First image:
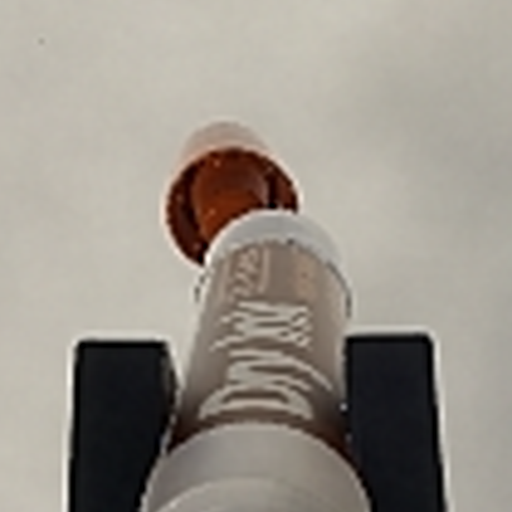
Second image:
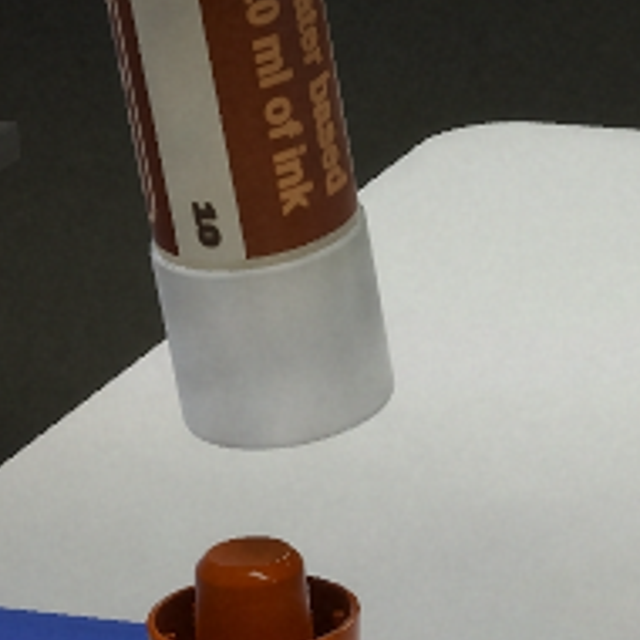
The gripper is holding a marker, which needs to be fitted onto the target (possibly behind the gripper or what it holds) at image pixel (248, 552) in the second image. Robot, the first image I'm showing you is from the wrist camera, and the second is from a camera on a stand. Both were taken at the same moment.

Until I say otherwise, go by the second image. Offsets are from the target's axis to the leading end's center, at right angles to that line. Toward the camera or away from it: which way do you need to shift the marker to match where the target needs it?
Toward
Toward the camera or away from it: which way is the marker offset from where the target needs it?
Away
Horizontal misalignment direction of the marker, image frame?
right
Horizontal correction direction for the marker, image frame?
left
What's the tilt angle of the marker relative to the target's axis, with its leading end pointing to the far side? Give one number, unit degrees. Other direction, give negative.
4.4
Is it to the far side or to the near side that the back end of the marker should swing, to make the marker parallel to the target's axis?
Far side
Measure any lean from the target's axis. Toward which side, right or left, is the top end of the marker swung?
left
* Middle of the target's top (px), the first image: (234, 224)
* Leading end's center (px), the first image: (275, 278)
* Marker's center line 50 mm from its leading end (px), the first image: (265, 401)
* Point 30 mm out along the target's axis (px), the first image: (247, 299)
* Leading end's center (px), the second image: (289, 402)
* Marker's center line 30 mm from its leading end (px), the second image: (228, 72)
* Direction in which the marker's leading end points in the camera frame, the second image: [0.14, 0.90, 0.41]
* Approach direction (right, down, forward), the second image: [0.05, 0.94, 0.33]
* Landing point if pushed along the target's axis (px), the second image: (299, 530)
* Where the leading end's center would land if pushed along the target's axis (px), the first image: (268, 250)
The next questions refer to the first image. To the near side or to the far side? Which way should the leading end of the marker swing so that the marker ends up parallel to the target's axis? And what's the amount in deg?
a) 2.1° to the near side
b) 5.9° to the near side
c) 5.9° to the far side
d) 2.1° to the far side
b
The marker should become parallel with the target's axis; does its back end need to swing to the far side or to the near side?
Far side
